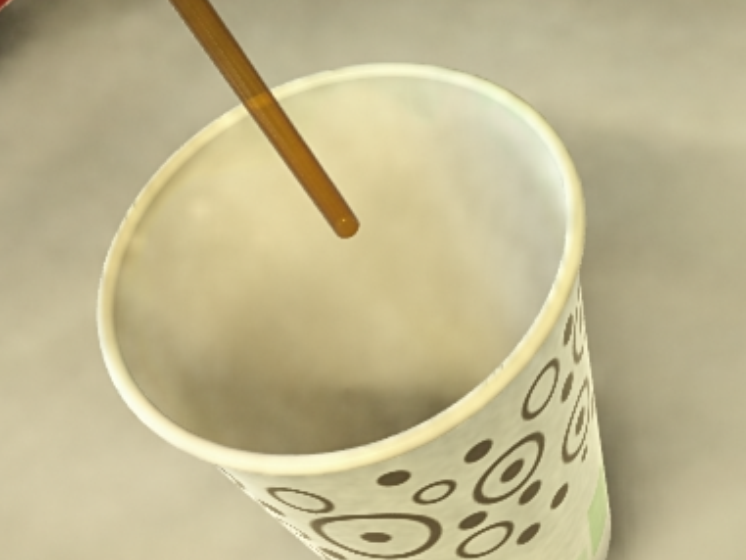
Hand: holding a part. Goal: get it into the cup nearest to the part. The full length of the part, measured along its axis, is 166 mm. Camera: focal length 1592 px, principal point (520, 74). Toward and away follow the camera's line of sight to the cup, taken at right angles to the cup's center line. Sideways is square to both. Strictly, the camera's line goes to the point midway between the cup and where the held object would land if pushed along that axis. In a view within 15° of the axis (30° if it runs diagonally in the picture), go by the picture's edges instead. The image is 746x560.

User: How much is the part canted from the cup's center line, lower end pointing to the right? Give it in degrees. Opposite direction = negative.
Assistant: 5

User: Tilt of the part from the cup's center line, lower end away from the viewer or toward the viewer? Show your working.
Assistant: If it were straight, the part would be seen about 41° from end-on
It's seen about 37° from end-on
Its top leans 41 - 37 = 4° toward the viewer, so its lower end points away from the viewer
Answer: Away

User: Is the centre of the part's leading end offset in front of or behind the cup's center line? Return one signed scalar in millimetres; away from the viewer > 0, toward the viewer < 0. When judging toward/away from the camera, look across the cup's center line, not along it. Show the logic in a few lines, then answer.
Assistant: Lower end at (348, 228), cup at (336, 243)
Gap along the axis ≈ 5.7 mm
Pushed straight in, it lands at (357, 247)
Its miss has a component of 13.7 px toward the viewer
Scale that way ≈ 4.28 px/mm
Offset = 13.7 / 4.28 = 3.2 mm
Answer: -3.2

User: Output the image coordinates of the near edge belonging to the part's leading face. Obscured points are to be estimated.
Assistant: (353, 238)

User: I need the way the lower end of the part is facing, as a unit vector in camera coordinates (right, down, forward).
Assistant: [0.26, 0.57, 0.78]

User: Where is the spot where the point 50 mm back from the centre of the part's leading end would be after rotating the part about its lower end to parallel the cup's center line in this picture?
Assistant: (253, 34)
